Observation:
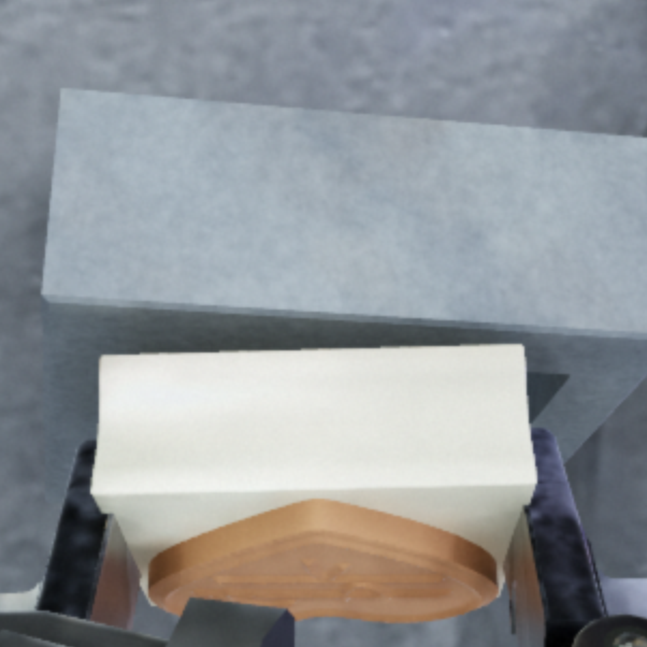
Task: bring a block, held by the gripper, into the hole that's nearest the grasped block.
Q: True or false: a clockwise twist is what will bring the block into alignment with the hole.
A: True

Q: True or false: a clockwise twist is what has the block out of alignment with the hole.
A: False

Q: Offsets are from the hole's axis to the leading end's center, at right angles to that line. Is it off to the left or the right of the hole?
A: left

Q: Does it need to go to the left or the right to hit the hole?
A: right

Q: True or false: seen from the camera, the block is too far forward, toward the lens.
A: True

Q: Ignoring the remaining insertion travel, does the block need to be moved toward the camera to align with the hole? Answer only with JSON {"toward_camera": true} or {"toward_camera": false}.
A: {"toward_camera": false}
